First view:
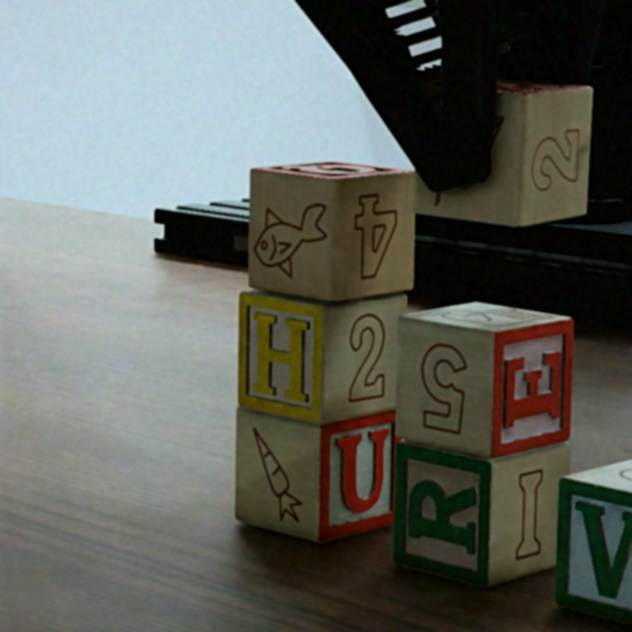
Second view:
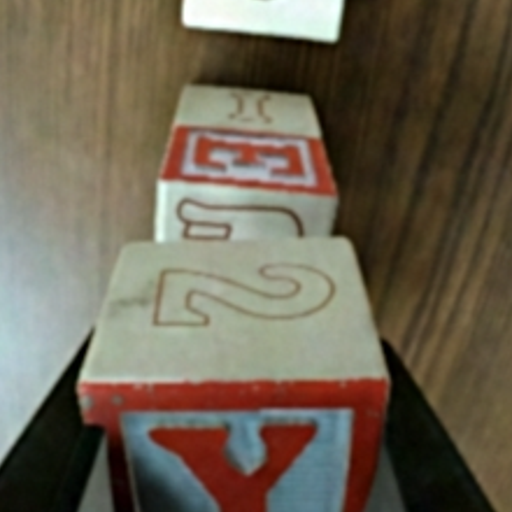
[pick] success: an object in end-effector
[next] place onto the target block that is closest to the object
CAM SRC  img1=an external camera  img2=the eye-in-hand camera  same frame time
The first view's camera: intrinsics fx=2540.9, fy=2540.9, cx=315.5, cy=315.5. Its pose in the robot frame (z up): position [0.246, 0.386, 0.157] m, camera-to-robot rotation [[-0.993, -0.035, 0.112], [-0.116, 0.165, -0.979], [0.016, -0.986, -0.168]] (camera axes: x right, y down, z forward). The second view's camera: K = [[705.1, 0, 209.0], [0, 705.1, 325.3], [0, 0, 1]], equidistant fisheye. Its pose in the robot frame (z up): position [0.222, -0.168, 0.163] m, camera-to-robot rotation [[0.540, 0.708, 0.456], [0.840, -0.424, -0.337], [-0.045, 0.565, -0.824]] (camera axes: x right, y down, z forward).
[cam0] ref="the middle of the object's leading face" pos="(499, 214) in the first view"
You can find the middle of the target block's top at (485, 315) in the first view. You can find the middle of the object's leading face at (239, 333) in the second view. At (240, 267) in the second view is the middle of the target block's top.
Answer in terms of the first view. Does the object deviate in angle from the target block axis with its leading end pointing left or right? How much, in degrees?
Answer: Left, 1°

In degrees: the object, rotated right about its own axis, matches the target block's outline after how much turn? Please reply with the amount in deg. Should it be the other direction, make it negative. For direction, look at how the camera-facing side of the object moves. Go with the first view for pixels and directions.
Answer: -7

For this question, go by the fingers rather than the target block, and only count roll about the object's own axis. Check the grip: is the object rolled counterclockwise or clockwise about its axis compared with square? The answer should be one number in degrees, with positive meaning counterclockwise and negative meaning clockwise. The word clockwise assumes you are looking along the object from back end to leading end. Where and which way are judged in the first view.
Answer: 5

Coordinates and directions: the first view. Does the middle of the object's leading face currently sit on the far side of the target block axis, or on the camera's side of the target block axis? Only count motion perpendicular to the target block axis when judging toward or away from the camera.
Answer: Camera's side

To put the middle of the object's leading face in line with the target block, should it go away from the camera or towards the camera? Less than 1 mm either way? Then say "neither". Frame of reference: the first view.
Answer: Away
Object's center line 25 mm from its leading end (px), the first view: (504, 106)
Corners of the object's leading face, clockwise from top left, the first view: (409, 213), (480, 201), (589, 215), (520, 228)
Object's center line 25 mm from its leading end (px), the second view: (236, 458)
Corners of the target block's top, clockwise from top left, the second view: (157, 178), (339, 195), (311, 346), (151, 332)
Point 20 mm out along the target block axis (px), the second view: (238, 335)
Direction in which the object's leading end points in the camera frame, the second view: [0.04, -0.55, 0.84]
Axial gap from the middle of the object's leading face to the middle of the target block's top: 24.1 mm
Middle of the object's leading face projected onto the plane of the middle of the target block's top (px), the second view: (240, 251)
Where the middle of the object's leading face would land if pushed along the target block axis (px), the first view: (496, 317)

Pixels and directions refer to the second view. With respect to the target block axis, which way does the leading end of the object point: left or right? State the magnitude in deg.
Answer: 0°
